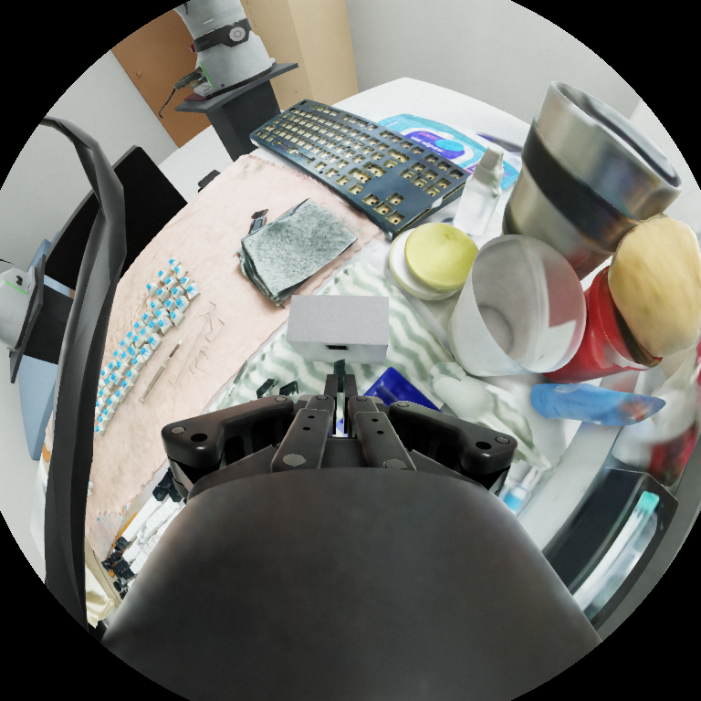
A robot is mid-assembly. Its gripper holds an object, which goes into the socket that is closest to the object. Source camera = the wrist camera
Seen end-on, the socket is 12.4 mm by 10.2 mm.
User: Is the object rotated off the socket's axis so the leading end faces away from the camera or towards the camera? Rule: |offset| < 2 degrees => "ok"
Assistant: Away

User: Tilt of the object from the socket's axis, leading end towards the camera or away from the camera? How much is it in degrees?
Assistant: 14 degrees away

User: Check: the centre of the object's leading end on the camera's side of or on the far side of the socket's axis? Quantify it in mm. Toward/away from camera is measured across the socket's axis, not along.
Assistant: Hard to tell from this view: somewhere between 8.0 mm to the camera's side and 4.0 mm to the far side. A closer look or another angle would help.

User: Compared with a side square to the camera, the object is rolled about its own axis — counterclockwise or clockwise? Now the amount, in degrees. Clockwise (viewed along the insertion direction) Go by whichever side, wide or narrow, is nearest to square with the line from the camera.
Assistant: Can't tell exactly from this view: probably between 22 degrees clockwise and 13 degrees counterclockwise. A closer look or another angle would help.

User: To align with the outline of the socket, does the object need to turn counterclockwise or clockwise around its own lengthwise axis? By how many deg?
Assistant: Hard to tell from this view: somewhere between 19 degrees clockwise and 17 degrees counterclockwise. A closer look or another angle would help.

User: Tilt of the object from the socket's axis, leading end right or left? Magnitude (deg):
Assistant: 1 degree right

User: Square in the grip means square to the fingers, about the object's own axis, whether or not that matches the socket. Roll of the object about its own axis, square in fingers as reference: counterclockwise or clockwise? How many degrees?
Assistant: Unclear from this view: probably between 11 degrees clockwise and 25 degrees counterclockwise. A closer look or another angle would help.

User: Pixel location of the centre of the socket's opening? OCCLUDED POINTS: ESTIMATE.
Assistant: (337, 347)

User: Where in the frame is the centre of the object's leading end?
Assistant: (341, 360)

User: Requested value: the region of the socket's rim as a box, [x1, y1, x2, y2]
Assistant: [326, 345, 347, 349]

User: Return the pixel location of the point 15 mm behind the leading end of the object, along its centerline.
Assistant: (340, 382)

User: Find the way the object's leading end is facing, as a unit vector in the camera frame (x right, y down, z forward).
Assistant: [0.06, -0.89, 0.46]

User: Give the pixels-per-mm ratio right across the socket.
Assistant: 1.5

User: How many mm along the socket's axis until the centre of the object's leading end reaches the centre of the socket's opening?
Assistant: 8.4 mm

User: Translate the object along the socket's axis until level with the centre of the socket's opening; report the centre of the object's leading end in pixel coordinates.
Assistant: (342, 347)
